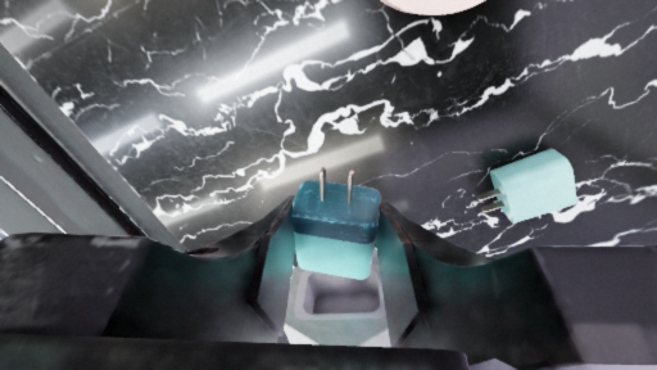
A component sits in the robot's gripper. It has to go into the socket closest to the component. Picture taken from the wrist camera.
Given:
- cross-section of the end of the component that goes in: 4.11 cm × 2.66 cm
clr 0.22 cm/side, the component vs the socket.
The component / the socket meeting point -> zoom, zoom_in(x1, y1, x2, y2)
zoom_in(180, 100, 450, 370)
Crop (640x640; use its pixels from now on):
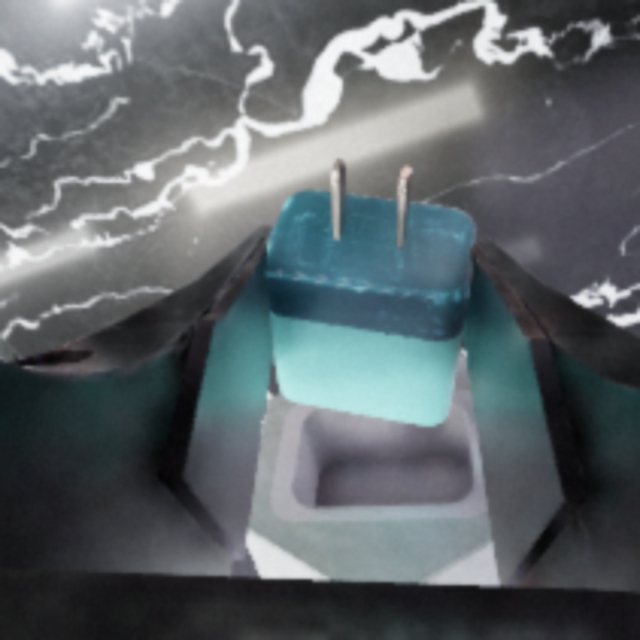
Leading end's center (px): (369, 374)
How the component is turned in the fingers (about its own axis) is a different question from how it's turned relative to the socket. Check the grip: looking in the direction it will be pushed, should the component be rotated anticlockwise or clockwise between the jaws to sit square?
It should be rotated anticlockwise between the jaws.
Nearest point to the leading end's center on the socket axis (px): (368, 381)
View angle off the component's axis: 37.0°
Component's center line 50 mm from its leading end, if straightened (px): (333, 201)
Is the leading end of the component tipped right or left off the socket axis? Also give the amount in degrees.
Left, 7.5°
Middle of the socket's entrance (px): (382, 450)
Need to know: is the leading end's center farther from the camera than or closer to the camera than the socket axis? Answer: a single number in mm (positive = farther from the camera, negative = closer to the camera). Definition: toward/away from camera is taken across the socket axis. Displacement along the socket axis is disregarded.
2.3
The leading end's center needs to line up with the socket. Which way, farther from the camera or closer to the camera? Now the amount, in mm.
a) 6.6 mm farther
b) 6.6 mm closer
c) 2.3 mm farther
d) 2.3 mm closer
d
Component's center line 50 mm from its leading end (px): (370, 215)
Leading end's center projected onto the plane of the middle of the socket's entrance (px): (383, 443)
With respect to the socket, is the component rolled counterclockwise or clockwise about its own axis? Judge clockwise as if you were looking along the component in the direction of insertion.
Clockwise
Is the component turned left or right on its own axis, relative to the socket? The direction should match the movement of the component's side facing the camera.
Left
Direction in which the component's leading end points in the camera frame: [0.01, 0.78, 0.62]
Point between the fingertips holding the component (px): (369, 223)
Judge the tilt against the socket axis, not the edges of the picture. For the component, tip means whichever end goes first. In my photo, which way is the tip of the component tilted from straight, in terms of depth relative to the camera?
Away from the camera
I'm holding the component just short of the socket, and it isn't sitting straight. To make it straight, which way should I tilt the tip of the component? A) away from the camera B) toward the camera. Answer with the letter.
B
